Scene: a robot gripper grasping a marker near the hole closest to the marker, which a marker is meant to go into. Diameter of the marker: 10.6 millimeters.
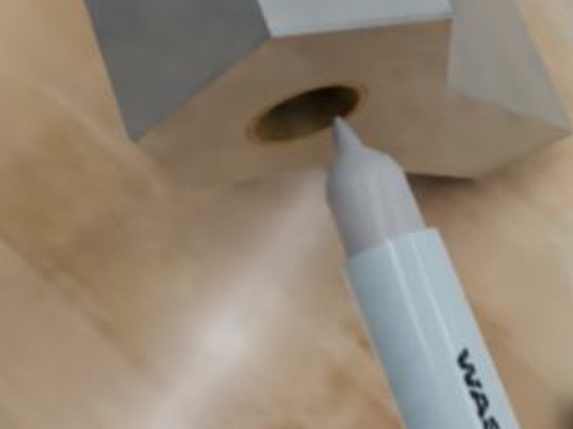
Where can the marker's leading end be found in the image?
[336, 118]
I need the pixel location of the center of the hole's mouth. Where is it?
[307, 115]
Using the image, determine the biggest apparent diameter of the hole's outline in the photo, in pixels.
111
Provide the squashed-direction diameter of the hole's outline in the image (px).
42
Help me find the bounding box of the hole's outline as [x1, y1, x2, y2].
[254, 85, 359, 141]
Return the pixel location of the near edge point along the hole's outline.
[298, 94]
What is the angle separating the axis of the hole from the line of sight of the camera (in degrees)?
68.3
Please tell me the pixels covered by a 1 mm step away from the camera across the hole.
3.4
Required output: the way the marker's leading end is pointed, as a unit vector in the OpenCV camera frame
[-0.36, -0.92, 0.15]
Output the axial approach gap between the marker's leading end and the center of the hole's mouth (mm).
3.0
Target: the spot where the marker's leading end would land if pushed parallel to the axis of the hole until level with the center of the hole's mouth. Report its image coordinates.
[326, 92]
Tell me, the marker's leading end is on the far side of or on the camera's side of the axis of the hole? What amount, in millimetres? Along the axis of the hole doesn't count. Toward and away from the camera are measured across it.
3.9 mm to the camera's side
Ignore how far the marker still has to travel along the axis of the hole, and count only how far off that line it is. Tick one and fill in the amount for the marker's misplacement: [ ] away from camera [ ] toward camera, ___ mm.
Toward camera, 3.9 mm
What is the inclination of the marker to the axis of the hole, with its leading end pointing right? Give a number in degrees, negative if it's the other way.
-0.5
